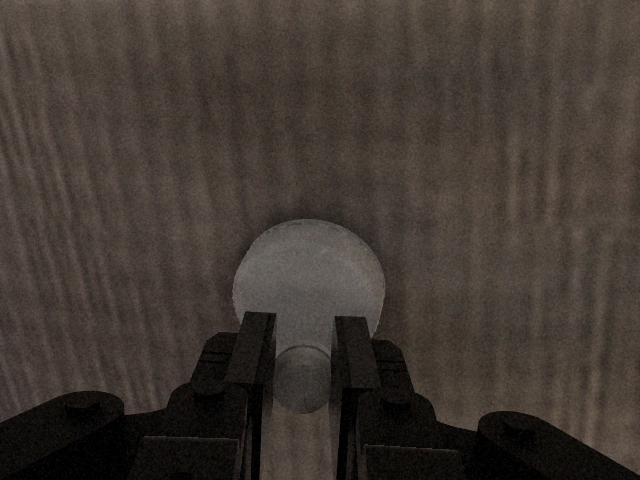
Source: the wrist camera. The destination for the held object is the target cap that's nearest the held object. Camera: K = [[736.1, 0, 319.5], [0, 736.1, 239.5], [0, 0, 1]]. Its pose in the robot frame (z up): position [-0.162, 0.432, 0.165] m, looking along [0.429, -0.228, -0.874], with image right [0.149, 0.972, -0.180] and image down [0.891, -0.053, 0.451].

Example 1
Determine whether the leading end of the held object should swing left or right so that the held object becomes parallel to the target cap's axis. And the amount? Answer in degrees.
right, 6 deg
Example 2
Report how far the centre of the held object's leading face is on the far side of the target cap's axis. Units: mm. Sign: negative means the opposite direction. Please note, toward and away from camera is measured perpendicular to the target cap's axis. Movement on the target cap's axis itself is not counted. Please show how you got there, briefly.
Leading end at (303, 367), target cap at (303, 308)
Gap along the axis ≈ 21.0 mm
Pushed straight on, it lands at (320, 317)
Its miss has a component of 2.4 px away from the camera
Scale that way ≈ 3.29 px/mm
Offset = 2.4 / 3.29 = 0.7 mm
So: 0.7
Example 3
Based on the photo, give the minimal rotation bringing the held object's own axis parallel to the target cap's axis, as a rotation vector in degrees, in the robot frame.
[11, 8, 0]
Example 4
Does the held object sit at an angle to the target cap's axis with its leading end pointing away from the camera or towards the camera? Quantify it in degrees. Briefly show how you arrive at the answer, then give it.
If it were straight, the held object would be seen about 39° from end-on
It's seen about 27° from end-on
Its tail end leans 39 - 27 = 12° towards the camera, so its leading end points away from the camera
So: away, 12 deg
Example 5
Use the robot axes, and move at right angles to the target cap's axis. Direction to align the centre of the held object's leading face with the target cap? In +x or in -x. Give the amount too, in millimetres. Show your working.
Move right ≈ -4.7 mm, along [0.43, 0.90, 0.00]
Move away from the camera ≈ -0.7 mm, along [0.90, -0.43, 0.00]
x: -4.7 × 0.43 + -0.7 × 0.9 = -2.7 mm
So: -x, 2.7 mm
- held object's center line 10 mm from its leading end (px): (302, 389)
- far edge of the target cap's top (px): (284, 363)
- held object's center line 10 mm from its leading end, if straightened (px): (294, 395)
